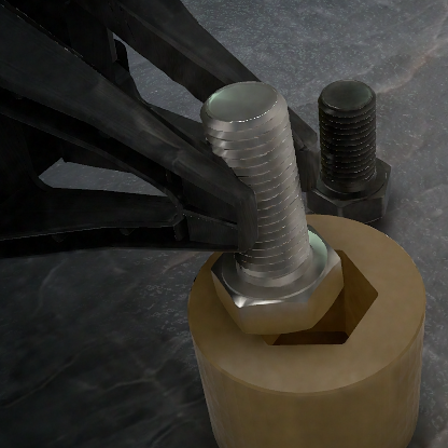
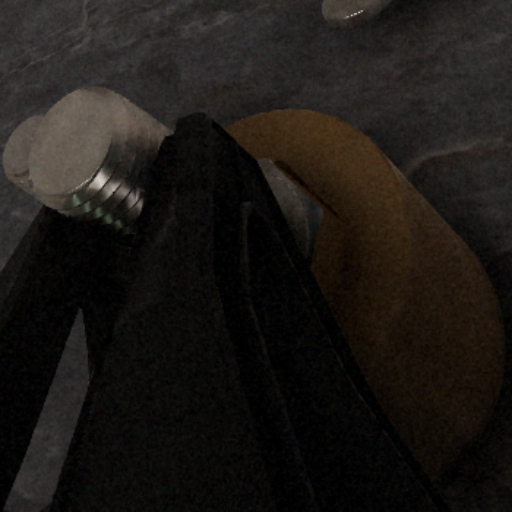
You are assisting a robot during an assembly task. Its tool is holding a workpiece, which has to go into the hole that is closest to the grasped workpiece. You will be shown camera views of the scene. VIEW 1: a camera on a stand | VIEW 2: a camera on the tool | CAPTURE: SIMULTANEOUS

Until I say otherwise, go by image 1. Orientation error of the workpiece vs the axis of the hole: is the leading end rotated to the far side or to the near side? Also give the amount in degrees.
near side, 4°
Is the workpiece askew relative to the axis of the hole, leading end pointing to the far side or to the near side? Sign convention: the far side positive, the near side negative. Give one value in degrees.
-4
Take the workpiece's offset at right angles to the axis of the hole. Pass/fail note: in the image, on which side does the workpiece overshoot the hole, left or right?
Left
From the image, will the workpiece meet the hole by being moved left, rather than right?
No
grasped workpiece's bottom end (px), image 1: (281, 294)
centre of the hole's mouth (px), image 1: (306, 295)
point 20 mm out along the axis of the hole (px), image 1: (301, 229)
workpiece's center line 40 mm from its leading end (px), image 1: (250, 142)
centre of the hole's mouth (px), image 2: (254, 247)
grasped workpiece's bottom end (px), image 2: (272, 262)
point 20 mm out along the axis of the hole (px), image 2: (186, 193)
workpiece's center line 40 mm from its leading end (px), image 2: (116, 168)
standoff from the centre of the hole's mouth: 1.3 mm
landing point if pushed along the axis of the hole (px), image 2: (276, 265)
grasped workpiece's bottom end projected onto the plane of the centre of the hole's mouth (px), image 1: (281, 298)
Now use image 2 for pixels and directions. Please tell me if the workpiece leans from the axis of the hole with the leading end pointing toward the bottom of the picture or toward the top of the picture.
up
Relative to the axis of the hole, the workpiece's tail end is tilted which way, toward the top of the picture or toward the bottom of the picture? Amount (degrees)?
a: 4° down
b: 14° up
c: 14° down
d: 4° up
a
